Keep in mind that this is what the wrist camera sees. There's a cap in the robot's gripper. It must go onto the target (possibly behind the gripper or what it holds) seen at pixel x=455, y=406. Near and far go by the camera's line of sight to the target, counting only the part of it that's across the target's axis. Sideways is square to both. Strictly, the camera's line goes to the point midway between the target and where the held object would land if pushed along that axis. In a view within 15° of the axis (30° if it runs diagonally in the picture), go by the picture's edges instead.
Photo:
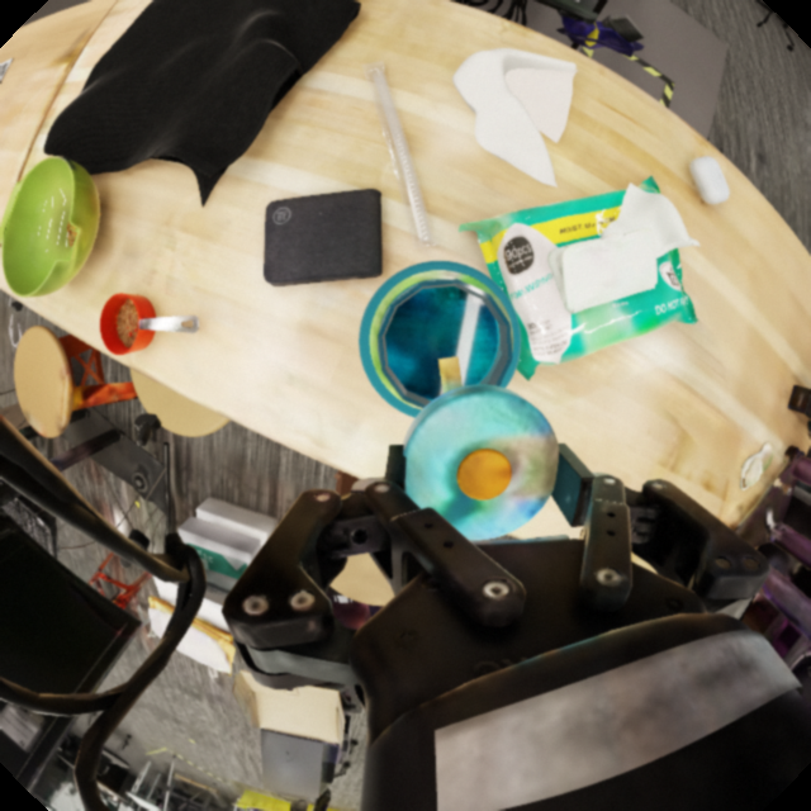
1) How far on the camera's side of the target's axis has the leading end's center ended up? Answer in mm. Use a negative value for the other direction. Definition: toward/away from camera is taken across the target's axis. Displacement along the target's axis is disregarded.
-25.0

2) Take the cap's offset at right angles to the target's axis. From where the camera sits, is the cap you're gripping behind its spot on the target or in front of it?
Behind
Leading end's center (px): (477,459)
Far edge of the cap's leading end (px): (501,518)
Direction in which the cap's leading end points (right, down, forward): [0.01, -0.21, 0.98]

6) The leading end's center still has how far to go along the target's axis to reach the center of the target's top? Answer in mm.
Unclear from nearly end-on: about 1 to 19 mm. A side view would help.
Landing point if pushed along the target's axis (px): (475,454)
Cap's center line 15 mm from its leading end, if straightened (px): (482,472)
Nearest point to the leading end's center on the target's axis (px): (457,410)
